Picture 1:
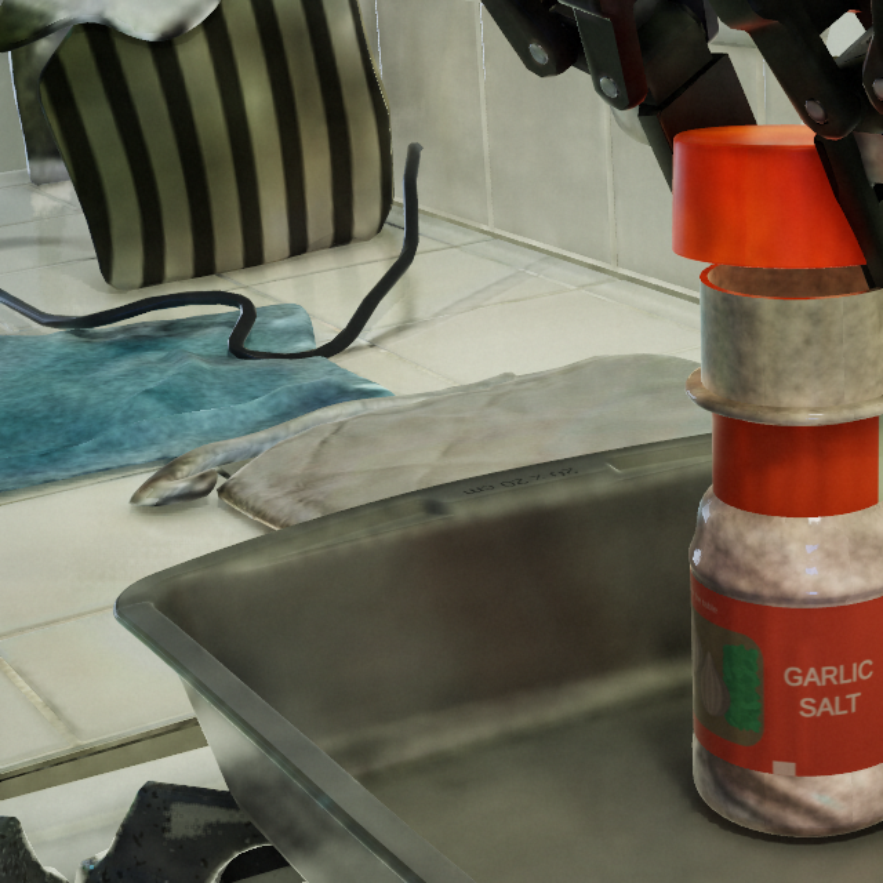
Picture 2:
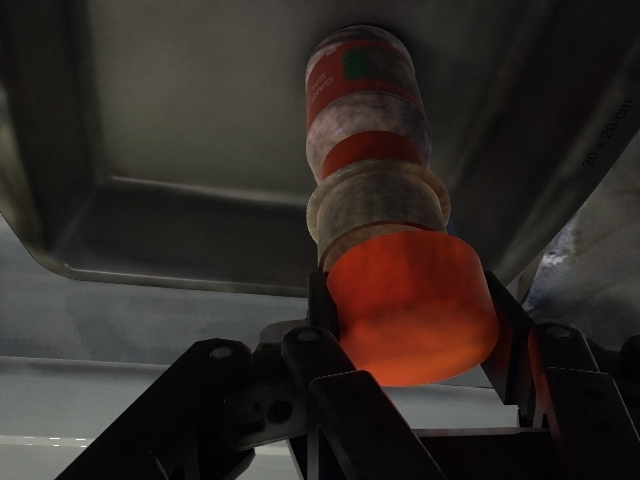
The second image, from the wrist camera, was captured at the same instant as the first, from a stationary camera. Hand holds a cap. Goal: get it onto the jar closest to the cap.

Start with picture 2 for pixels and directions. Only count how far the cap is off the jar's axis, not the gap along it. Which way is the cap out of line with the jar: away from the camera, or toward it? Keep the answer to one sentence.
It is out of line away from the camera.

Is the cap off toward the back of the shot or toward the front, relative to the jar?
Toward the back

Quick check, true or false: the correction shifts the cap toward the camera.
True

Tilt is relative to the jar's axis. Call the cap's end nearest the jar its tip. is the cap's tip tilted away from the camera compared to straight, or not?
no

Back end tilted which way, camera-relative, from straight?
Away from the camera.

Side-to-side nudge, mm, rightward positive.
-4 mm

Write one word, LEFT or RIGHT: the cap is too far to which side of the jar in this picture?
RIGHT
